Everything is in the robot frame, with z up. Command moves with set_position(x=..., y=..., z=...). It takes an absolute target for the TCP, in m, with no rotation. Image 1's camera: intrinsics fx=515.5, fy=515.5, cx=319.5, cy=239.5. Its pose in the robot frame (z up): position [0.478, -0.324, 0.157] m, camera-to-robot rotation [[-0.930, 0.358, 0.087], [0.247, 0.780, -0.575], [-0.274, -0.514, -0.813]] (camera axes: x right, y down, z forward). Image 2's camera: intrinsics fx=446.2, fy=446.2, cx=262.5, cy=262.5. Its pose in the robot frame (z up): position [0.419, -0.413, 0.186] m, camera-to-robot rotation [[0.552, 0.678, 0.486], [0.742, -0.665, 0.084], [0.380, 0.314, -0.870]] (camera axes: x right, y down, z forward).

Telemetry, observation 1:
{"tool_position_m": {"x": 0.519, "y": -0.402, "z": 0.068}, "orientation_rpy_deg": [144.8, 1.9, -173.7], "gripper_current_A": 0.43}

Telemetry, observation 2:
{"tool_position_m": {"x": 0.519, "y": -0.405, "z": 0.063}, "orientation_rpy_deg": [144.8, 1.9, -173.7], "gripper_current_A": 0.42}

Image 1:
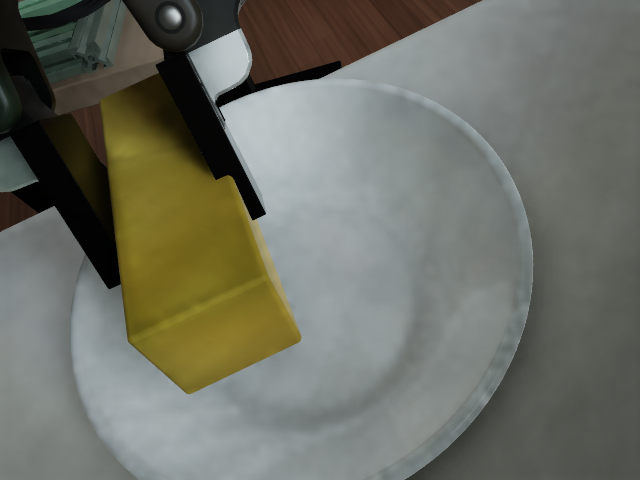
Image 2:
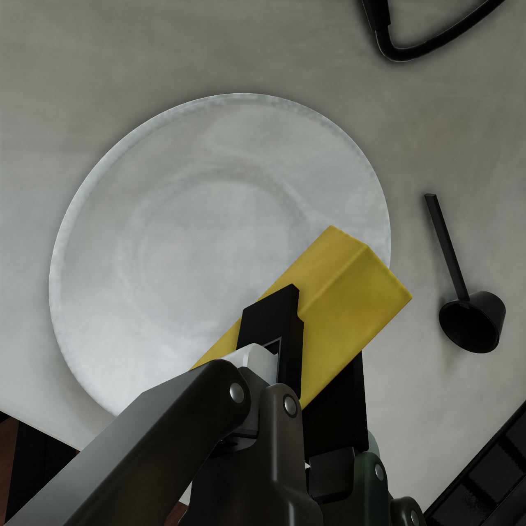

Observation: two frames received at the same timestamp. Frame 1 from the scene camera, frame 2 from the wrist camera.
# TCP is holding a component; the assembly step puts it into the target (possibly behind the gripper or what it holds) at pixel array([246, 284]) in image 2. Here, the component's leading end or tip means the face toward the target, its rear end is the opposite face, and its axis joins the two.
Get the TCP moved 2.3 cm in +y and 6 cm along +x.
set_position(x=0.579, y=-0.382, z=0.063)
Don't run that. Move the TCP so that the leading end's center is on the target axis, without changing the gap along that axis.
set_position(x=0.504, y=-0.401, z=0.063)
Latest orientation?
[144.8, 1.9, -173.7]
